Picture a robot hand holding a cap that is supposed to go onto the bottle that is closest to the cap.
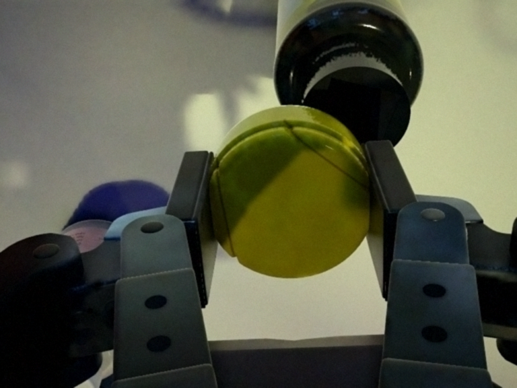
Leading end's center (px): (289, 179)
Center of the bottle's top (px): (355, 117)
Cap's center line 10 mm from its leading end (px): (289, 197)
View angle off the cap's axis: 26 degrees
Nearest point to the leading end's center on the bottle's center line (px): (365, 179)
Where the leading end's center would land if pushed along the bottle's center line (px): (289, 118)
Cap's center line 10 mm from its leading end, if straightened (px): (289, 202)
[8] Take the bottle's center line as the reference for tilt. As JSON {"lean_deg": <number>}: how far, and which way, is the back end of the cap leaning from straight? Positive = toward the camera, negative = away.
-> {"lean_deg": 9}
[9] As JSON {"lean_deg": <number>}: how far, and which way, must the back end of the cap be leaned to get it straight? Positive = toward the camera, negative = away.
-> {"lean_deg": -9}
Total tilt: 9 degrees
